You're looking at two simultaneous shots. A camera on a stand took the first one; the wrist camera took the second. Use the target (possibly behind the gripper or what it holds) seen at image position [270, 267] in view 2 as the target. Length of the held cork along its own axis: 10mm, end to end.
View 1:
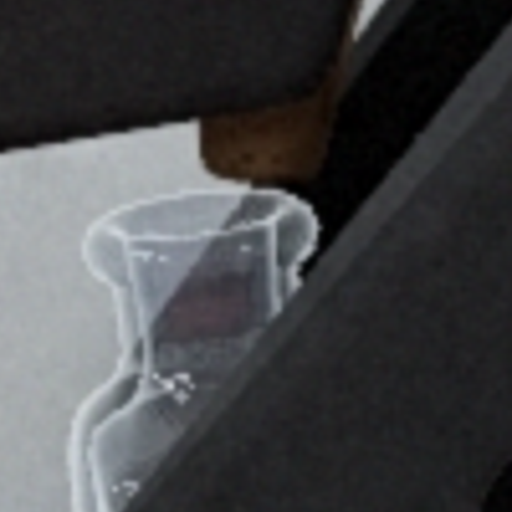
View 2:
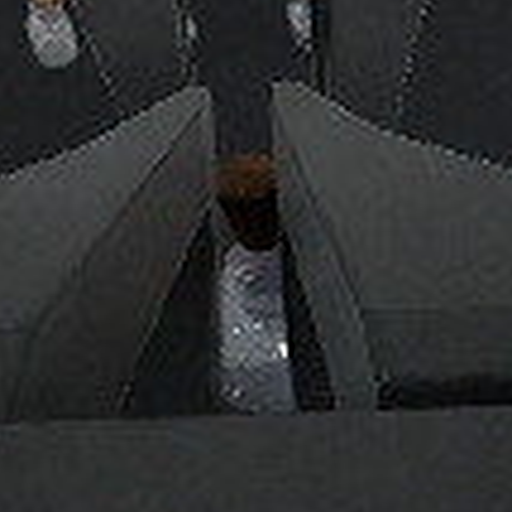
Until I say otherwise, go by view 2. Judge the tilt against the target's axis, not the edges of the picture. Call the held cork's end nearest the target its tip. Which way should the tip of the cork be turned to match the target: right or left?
Left
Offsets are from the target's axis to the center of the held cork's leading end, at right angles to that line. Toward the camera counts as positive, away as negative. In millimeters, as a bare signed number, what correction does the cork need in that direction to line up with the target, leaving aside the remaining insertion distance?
3.0
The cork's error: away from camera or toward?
Away from the camera.
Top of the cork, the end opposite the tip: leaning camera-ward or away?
Away
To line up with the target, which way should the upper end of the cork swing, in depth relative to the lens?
Toward the lens
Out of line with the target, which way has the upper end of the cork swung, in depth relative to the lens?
Away from the lens
